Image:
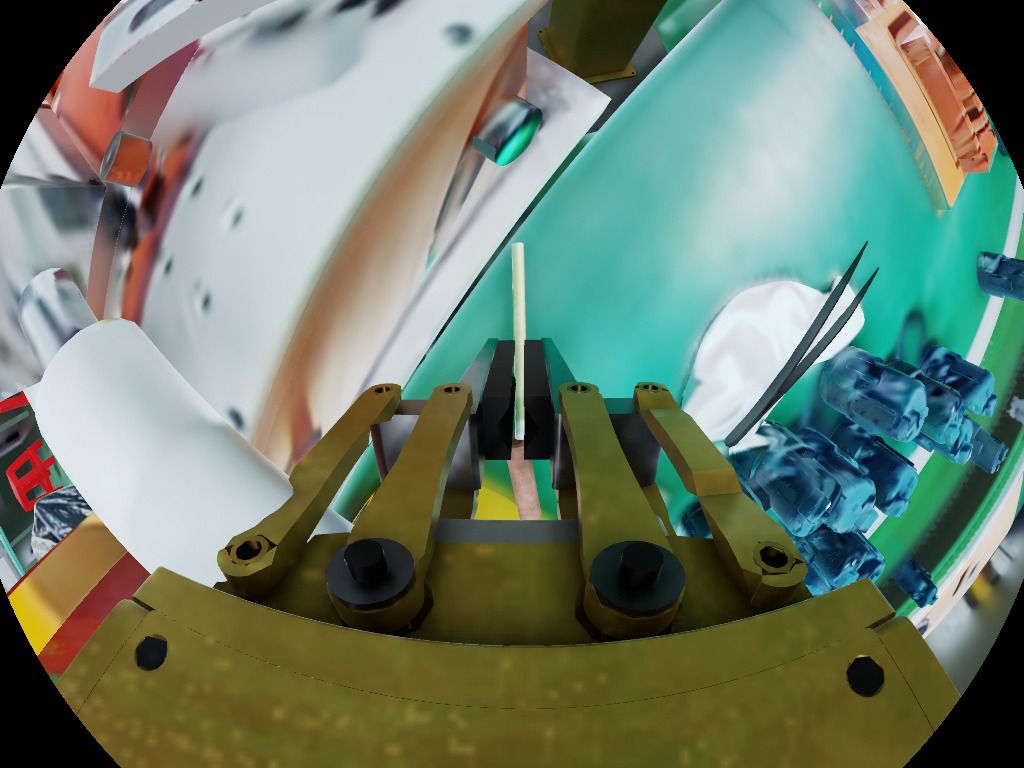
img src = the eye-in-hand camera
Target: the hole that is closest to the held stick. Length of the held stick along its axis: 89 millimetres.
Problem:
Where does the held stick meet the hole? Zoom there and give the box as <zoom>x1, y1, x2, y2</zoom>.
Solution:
<zoom>480, 370, 580, 470</zoom>
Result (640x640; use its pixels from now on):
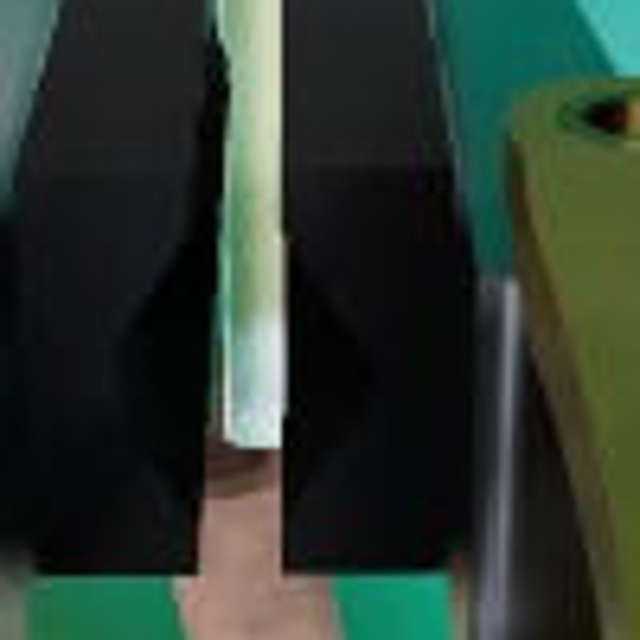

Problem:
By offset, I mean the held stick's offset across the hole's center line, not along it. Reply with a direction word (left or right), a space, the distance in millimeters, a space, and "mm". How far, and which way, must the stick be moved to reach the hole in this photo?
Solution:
left 2.8 mm

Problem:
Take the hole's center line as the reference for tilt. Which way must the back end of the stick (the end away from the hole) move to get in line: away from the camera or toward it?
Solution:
Toward it

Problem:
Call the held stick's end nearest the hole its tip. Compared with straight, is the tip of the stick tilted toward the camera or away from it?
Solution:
The tip is tilted 6° toward the camera.

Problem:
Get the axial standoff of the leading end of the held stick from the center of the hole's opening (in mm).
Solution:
2.6 mm

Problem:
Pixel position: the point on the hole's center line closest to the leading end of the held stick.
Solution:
(223, 430)

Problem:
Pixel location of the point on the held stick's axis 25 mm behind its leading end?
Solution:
(258, 101)

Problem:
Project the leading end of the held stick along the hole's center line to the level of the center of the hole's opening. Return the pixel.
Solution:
(269, 466)

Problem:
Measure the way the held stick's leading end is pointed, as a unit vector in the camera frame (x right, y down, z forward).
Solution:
[0.02, 0.98, 0.21]

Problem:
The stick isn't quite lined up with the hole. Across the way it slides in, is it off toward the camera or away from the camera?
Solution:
toward

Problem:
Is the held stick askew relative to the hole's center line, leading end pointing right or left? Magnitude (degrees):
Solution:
left, 9°

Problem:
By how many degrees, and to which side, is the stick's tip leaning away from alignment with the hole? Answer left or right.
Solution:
9 degrees, left

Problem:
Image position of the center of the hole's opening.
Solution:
(229, 461)

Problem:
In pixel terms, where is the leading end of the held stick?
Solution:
(263, 435)
